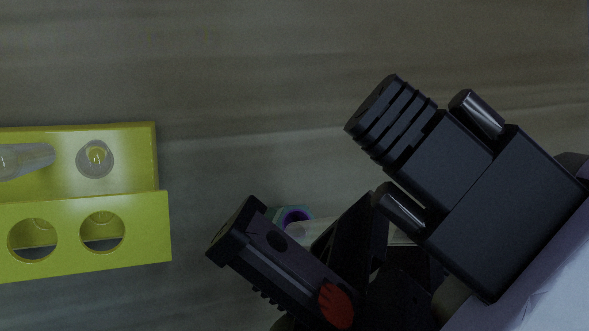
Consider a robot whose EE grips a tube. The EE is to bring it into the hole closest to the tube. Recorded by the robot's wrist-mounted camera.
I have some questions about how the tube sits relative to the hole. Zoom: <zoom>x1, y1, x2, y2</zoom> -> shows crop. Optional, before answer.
<zoom>260, 190, 360, 290</zoom>
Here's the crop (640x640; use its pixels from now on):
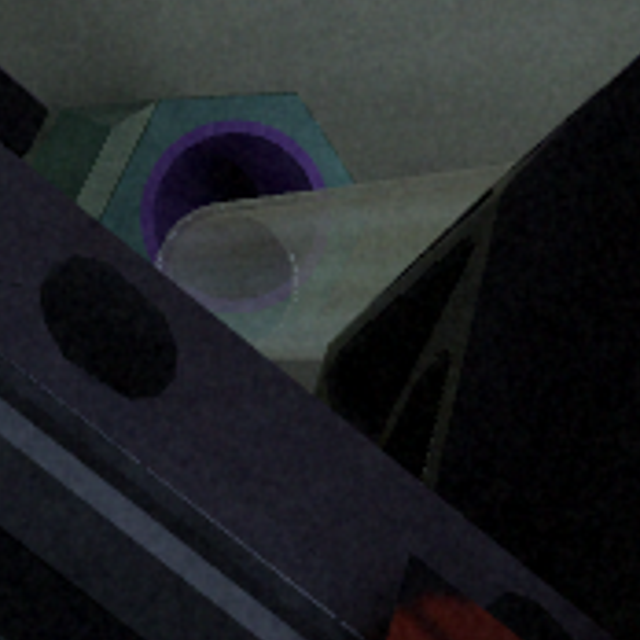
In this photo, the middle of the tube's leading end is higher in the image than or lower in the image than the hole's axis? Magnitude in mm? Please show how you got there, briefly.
Leading end at [227, 280], hole at [235, 216]
Gap along the axis ≈ 2.5 mm
Pushed straight in, it lands at [224, 280]
Its miss has a component of 64.8 px down in the image
Scale that way ≈ 10.33 px/mm
Offset = 64.8 / 10.33 = 6.3 mm
Answer: 6.3 mm lower
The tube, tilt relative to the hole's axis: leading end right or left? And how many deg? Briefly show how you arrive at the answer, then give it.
Leading end at [227, 280]
50 mm back along its center line: [402, 268]
If it were straight, that would be at [299, 277]
The difference has a component of 103.8 px right
At about 12.15 px/mm, that's 103.8 / 12.15 = 8.5 mm
Its back end leans asin(8.5 / 50) = 10° that way, so its leading end points left
Answer: 10° left
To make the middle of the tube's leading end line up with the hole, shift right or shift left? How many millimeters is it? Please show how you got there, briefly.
Leading end at [227, 280], hole at [235, 216]
Gap along the axis ≈ 2.5 mm
Pushed straight in, it lands at [224, 280]
Its miss has a component of 11.6 px left
Scale that way ≈ 10.18 px/mm
Offset = 11.6 / 10.18 = 1.1 mm
Answer: 1.1 mm right
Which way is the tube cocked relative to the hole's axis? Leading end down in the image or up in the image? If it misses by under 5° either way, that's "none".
none
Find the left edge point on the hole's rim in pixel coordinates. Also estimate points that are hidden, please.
[152, 215]
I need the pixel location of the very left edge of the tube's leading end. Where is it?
[152, 280]
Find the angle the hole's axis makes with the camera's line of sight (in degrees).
7
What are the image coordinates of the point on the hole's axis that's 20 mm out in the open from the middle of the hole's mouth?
[262, 210]
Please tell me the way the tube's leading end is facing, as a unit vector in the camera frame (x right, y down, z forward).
[-0.28, 0.15, 0.95]
